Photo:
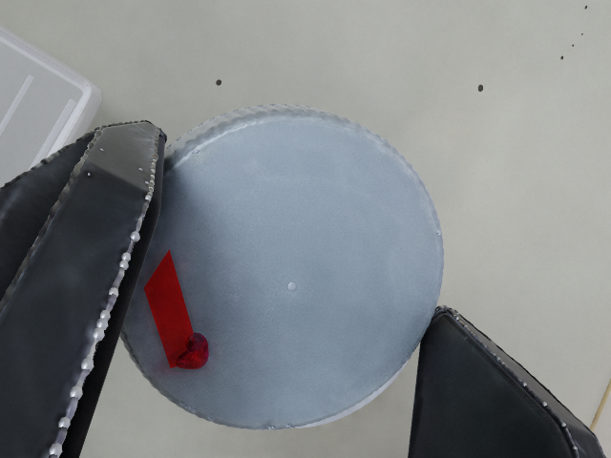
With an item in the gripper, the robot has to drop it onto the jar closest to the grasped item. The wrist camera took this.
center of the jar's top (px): (315, 321)
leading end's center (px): (278, 265)
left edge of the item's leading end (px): (112, 279)
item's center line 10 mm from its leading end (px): (293, 287)
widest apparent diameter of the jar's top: 248 px
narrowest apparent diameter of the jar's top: 215 px
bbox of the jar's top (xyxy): [189, 202, 428, 430]
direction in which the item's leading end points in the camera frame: [-0.26, -0.27, 0.93]
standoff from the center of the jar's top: 4.4 mm
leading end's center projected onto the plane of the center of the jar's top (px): (272, 256)
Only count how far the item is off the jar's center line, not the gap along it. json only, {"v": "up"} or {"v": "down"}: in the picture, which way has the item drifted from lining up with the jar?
{"v": "up"}
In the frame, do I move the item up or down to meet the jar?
down
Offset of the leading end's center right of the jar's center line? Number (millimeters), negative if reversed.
-7.6
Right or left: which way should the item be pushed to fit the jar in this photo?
It should be pushed to the right.
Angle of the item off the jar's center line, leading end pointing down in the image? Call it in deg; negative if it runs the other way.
-0.4
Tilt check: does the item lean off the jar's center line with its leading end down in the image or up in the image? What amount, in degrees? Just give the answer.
0.4° up
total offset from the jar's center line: 14.9 mm
